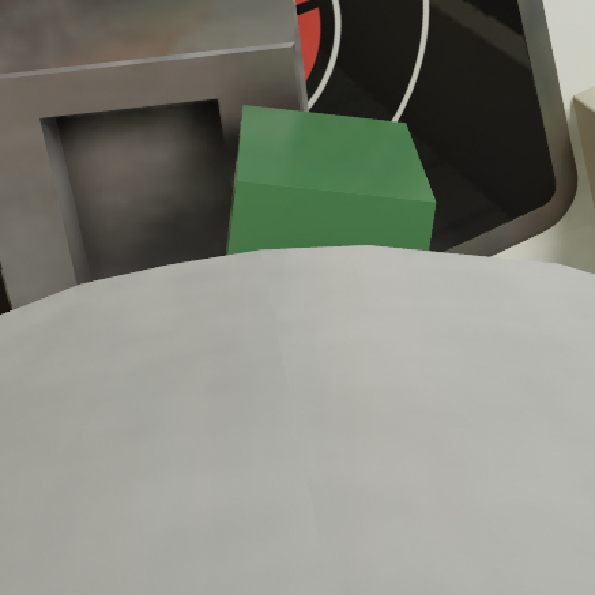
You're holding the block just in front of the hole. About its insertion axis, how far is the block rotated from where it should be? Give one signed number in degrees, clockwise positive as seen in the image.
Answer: +14°
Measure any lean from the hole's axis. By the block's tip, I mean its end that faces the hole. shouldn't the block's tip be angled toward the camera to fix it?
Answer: yes
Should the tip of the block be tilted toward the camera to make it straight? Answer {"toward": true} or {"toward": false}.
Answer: {"toward": true}
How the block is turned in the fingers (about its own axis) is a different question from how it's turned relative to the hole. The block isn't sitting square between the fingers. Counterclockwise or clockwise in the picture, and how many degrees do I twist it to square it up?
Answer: Counterclockwise, 12°
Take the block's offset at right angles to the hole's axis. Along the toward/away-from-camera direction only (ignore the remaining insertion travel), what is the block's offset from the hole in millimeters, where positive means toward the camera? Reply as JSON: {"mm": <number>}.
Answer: {"mm": 6.2}
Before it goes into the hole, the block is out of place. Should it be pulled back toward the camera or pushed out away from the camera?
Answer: Pushed out
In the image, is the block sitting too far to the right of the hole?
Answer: Yes
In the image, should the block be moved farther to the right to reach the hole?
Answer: No
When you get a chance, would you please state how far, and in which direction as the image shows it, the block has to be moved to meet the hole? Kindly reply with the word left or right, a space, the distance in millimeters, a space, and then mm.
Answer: left 26.9 mm
